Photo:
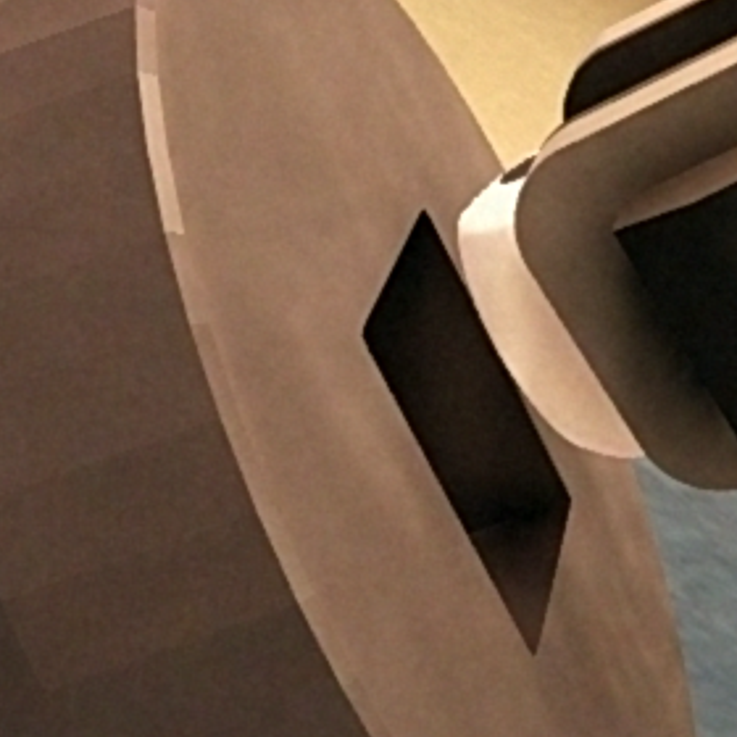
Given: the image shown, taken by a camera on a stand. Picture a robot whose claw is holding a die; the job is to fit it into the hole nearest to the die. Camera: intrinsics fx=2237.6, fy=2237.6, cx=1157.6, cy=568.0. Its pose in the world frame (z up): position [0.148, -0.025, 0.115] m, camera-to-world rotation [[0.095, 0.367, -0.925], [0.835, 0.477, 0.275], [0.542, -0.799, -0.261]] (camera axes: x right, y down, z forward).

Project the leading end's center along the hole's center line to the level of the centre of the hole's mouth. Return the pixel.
(454, 357)

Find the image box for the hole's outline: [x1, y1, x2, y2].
[359, 204, 572, 662]

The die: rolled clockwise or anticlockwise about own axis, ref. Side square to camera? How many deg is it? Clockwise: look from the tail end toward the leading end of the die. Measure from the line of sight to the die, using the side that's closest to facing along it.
Anticlockwise, 16°

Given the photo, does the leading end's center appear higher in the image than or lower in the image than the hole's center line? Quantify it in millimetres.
Higher, 4.4 mm

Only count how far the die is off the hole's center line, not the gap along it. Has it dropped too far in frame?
No

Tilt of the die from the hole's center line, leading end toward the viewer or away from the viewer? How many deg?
Away, 3°

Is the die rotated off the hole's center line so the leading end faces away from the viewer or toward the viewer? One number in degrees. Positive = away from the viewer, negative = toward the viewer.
3

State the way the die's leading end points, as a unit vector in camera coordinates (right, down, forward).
[-0.91, 0.41, 0.10]

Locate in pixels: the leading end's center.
(530, 330)

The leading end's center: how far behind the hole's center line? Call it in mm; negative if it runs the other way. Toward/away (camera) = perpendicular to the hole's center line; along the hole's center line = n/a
1.0

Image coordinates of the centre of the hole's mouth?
(477, 425)

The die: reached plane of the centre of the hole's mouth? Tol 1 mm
No

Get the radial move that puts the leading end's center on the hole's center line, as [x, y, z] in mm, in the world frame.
[1.9, 3.2, -2.6]

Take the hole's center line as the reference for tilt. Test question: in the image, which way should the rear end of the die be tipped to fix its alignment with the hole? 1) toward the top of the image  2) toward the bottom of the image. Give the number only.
2

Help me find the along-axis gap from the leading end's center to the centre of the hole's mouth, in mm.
5.0 mm

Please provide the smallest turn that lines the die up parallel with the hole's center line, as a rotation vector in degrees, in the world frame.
[-7, -1, 1]

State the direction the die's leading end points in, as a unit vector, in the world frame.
[-0.03, -0.53, -0.85]
